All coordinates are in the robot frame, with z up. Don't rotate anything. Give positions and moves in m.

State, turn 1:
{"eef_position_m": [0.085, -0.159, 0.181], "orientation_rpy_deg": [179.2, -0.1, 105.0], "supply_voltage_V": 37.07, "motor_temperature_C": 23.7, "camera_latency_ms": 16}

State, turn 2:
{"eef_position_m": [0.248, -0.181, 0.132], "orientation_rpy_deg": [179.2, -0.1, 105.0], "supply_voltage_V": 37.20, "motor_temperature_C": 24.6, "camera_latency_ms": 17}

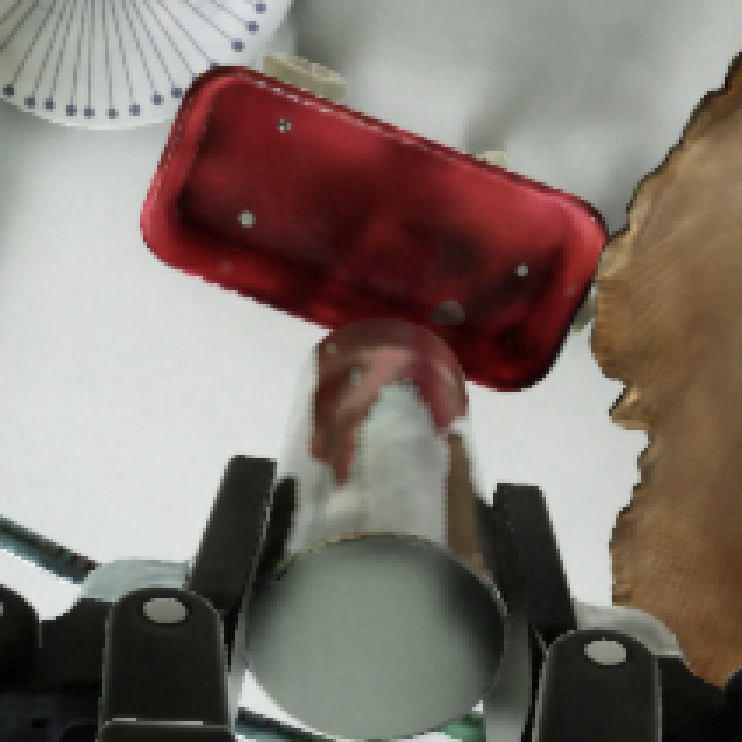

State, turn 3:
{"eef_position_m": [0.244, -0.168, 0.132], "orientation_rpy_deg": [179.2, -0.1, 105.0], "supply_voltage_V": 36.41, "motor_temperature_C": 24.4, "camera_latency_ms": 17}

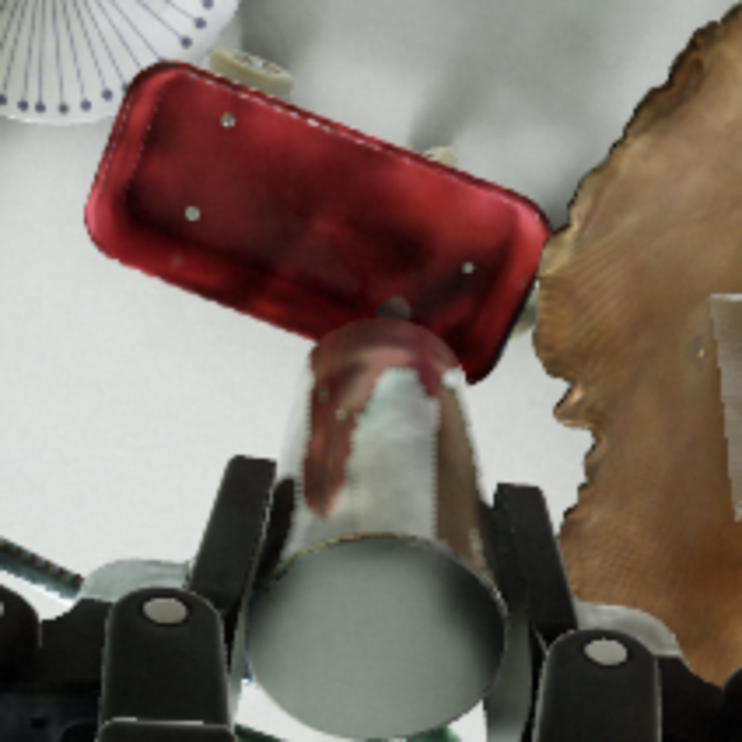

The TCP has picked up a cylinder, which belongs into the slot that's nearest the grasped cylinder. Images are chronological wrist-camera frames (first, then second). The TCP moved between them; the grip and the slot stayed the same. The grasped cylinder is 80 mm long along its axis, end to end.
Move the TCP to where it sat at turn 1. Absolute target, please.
[0.085, -0.159, 0.181]
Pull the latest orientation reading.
[179.2, -0.1, 105.0]
